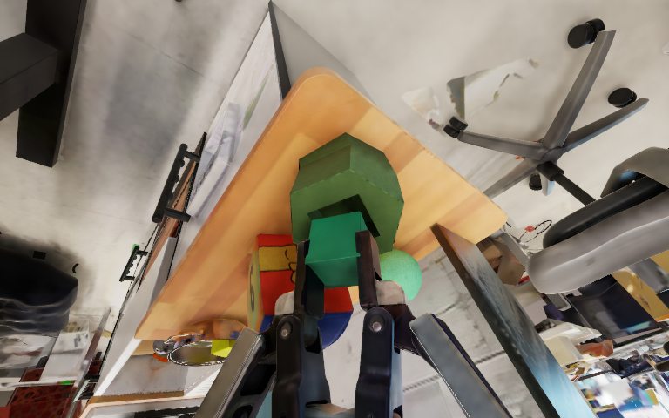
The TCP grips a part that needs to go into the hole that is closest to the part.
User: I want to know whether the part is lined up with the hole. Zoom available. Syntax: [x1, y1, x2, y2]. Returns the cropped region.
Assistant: [280, 180, 400, 300]
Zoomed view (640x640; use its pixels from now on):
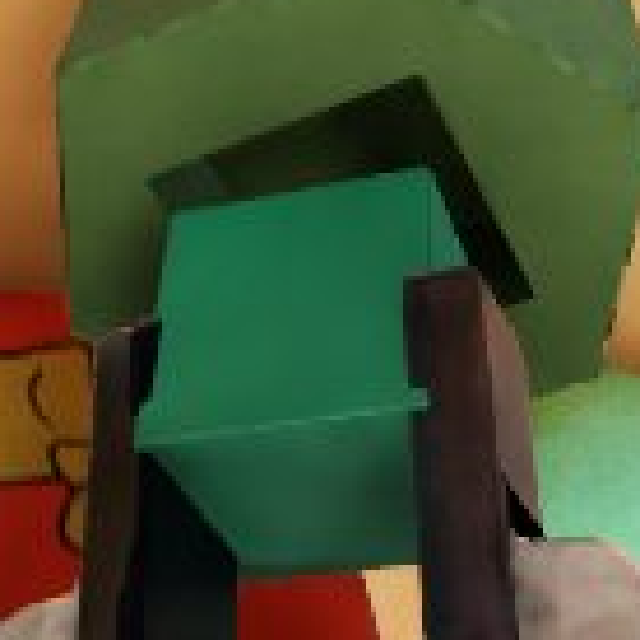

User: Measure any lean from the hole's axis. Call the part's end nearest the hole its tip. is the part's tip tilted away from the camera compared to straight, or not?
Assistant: no

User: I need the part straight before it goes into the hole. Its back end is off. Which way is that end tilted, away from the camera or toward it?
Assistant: Away from the camera.

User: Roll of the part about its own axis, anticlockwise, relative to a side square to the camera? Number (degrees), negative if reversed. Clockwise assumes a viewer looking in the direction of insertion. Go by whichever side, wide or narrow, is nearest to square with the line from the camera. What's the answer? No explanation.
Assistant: +20

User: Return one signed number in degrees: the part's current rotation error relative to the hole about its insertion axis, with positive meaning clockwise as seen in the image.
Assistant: 8

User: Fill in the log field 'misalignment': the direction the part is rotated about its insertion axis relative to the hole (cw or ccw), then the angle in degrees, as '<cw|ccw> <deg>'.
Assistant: cw 8
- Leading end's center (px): (338, 271)
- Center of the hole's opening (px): (344, 239)
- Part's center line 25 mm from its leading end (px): (328, 467)
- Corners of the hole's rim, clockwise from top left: (143, 178), (420, 73), (536, 297), (280, 378)
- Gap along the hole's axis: 6.4 mm
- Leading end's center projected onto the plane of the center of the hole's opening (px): (341, 235)
